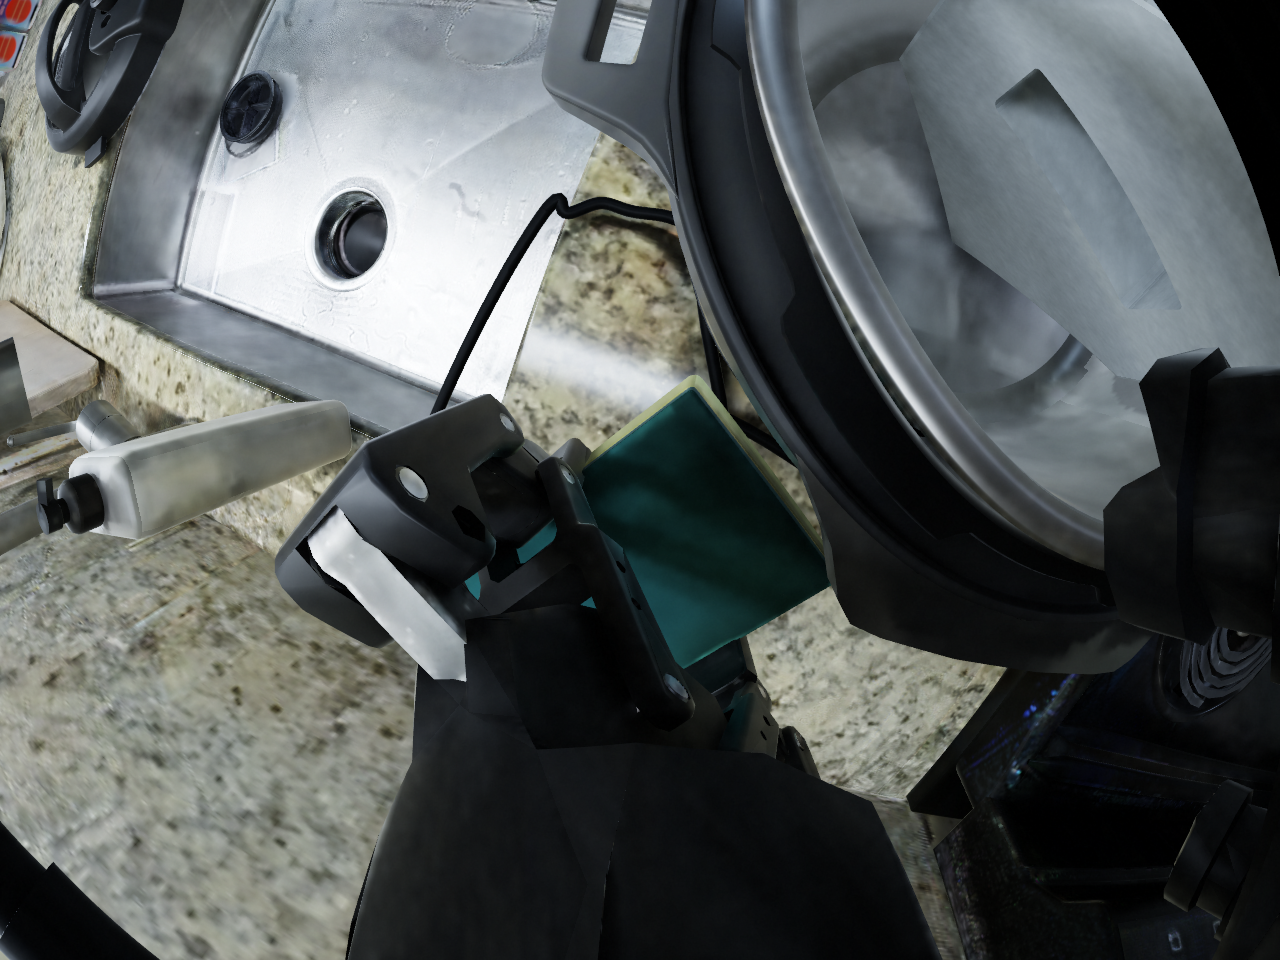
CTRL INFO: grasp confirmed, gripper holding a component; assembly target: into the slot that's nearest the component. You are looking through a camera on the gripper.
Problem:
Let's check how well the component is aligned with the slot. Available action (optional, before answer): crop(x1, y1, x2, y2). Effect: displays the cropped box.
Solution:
crop(510, 0, 1280, 770)
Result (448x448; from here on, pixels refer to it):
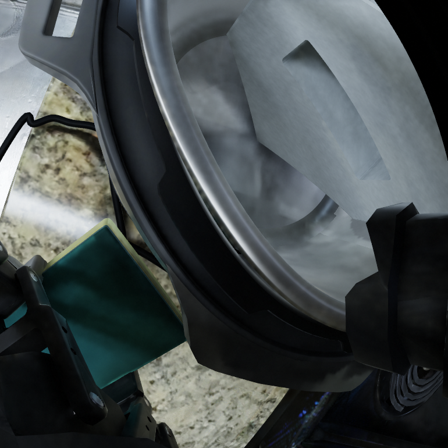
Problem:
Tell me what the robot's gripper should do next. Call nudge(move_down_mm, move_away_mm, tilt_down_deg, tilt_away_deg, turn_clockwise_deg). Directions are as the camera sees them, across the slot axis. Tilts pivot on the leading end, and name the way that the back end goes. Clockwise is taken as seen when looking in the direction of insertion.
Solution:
nudge(-0.1, -24.3, 4, -4, -5)
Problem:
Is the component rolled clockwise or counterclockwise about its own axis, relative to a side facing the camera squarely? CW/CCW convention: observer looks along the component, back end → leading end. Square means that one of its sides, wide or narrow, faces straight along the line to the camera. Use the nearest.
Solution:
Clockwise
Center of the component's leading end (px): (151, 275)
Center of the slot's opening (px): (339, 115)
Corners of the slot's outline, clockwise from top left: (279, 59), (306, 38), (392, 180), (357, 179)
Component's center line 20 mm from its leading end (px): (118, 298)
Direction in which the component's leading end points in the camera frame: [0.76, -0.56, -0.34]
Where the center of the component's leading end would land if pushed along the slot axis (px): (319, 133)
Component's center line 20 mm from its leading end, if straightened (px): (119, 300)
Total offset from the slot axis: 24.3 mm
